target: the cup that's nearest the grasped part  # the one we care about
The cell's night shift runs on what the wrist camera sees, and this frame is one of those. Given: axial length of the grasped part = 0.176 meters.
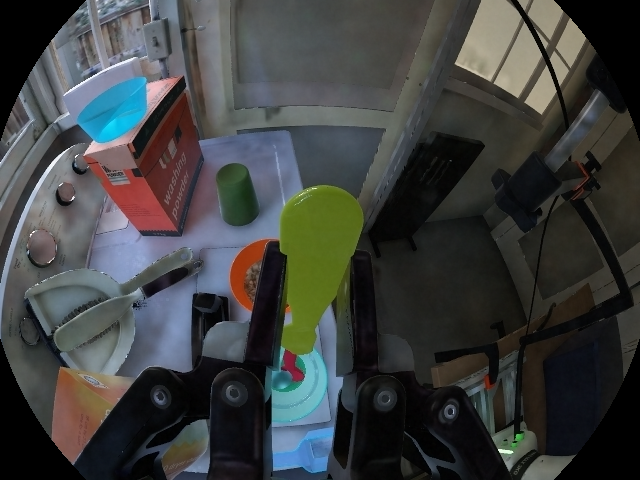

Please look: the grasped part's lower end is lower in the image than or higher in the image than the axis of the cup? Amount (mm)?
Higher, 23.3 mm

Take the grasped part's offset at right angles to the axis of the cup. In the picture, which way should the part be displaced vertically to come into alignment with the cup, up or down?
Down

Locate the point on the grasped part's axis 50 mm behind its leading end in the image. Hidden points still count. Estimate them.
(303, 340)

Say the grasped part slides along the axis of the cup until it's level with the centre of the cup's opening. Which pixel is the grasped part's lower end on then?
(299, 354)

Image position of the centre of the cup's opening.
(279, 378)

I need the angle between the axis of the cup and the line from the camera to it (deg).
5.3 deg

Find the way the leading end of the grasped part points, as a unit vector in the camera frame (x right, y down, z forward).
[-0.13, 0.64, 0.76]

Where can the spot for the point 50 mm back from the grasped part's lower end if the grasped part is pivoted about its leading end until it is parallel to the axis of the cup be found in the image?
(302, 353)

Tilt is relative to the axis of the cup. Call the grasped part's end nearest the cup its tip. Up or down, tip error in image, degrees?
Down 10.3°

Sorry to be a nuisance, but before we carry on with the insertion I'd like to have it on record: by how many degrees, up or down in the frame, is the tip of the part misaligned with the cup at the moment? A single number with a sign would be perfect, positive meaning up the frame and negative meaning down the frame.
-10.3°

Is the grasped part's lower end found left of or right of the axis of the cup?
Right

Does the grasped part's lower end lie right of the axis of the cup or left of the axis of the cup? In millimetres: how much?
Right, 17.0 mm

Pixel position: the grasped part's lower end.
(299, 354)

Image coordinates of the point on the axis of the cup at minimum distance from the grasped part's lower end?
(279, 379)
